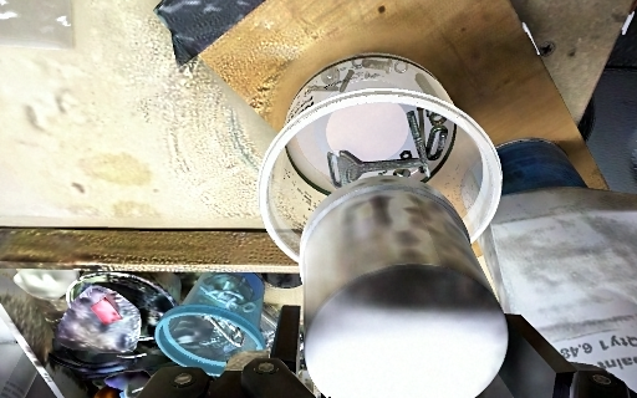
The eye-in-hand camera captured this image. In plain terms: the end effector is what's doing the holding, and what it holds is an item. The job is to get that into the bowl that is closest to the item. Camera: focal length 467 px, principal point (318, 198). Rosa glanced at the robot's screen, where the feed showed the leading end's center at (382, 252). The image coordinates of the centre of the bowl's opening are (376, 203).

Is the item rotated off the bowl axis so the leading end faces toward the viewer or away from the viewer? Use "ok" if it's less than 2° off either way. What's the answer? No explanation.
Away
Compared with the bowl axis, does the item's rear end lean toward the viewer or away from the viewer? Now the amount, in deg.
Toward, 16°
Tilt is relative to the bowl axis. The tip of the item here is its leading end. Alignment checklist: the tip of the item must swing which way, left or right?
right
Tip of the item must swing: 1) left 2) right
2
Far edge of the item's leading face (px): (391, 317)
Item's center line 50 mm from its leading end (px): (402, 331)
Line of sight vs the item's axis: 32°
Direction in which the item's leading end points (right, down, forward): [-0.01, -0.42, 0.91]
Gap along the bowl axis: 31.6 mm
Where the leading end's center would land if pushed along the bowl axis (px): (376, 203)
